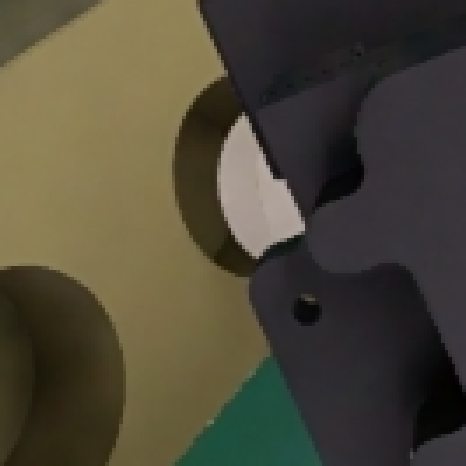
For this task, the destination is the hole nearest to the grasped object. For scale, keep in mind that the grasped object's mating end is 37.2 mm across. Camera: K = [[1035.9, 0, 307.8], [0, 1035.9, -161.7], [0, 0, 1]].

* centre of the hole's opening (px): [257, 170]
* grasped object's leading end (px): [279, 182]
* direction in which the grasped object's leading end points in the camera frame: [-0.65, 0.33, 0.69]
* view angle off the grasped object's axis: 40°
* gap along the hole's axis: 3.6 mm
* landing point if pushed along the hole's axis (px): [267, 183]
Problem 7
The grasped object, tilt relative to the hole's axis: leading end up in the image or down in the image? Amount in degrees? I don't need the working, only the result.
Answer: 0°
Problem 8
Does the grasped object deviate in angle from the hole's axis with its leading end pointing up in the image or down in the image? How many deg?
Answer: 0°
